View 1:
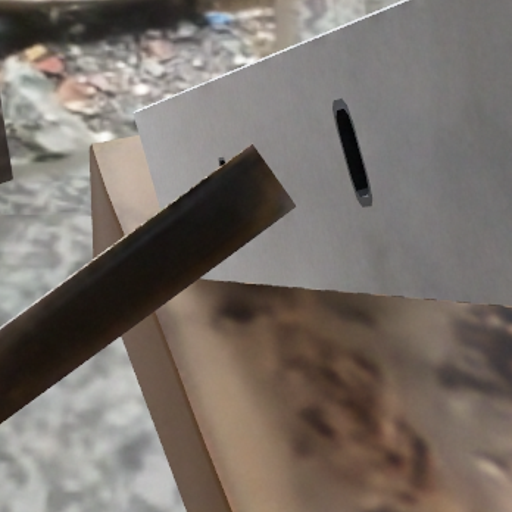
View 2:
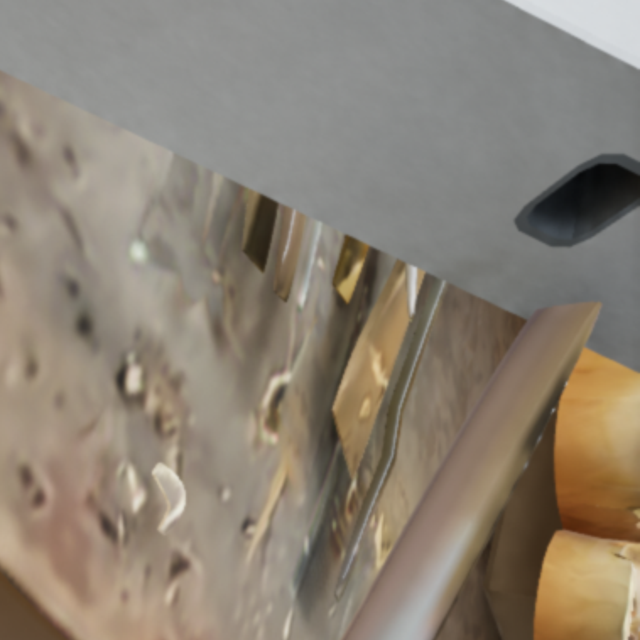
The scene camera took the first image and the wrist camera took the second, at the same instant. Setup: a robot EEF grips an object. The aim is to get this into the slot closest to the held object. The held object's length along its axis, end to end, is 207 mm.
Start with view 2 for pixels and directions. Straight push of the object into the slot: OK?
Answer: Not yet. Swing the object's tail end 17° right and 14° towards the camera, pivoting on its leading end. Then push it straight in.
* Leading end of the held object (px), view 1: [274, 175]
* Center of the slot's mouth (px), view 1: [352, 153]
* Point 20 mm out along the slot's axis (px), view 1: [191, 200]
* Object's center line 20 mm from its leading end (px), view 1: [133, 278]
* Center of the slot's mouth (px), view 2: [584, 203]
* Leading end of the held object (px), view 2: [567, 306]
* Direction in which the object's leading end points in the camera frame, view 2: [0.51, -0.85, 0.12]
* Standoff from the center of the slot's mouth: 9.8 mm
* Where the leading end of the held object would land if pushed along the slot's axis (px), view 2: [585, 202]
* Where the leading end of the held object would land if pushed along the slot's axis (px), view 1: [352, 152]
